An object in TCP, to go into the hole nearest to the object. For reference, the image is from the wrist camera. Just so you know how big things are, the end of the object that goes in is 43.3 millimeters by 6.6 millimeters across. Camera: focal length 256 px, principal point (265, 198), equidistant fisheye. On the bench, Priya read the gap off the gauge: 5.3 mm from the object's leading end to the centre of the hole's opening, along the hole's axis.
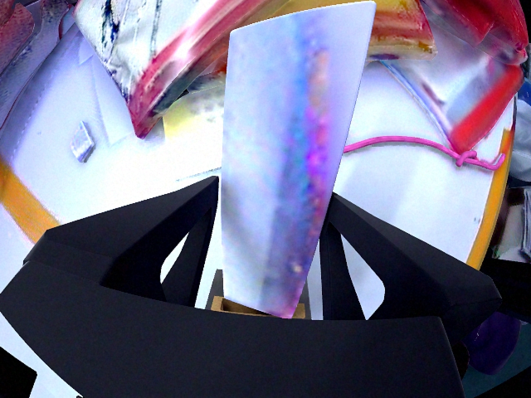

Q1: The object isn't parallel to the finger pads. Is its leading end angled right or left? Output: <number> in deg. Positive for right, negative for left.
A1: 0
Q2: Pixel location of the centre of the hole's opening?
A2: (258, 308)
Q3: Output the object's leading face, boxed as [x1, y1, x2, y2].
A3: [223, 290, 293, 321]
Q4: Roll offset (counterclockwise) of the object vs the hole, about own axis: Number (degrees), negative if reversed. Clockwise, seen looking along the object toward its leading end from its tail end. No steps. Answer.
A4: -14
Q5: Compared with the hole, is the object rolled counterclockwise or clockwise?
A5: clockwise
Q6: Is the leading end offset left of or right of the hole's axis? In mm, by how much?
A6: 0.4 mm left
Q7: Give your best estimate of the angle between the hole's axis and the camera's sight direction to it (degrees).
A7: 40
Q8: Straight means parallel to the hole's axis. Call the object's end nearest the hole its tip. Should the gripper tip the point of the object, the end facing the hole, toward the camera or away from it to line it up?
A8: Toward the camera
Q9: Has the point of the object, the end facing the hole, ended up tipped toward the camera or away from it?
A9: Away from it
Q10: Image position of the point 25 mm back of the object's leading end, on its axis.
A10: (263, 280)
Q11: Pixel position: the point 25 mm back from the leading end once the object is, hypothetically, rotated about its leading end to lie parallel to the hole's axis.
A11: (260, 276)
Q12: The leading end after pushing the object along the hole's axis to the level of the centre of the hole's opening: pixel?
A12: (257, 311)
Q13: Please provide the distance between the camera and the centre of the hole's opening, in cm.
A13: 16.4 cm
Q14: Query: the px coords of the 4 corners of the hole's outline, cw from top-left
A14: (222, 298), (295, 304), (296, 316), (219, 310)
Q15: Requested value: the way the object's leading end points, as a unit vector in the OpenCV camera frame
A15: [-0.13, 0.84, 0.52]
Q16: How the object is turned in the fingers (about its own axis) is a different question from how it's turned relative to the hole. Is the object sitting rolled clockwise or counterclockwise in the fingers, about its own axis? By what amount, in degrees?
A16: 16 degrees clockwise
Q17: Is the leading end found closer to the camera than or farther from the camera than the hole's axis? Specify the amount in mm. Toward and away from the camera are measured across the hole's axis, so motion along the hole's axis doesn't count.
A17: 3.0 mm closer
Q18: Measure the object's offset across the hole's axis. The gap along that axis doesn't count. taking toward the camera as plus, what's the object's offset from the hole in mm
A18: +3.0 mm
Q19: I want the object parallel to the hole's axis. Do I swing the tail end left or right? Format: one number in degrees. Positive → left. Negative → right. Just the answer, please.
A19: 4
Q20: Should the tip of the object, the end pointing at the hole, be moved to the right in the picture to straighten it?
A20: Yes
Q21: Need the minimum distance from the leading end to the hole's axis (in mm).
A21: 3.0
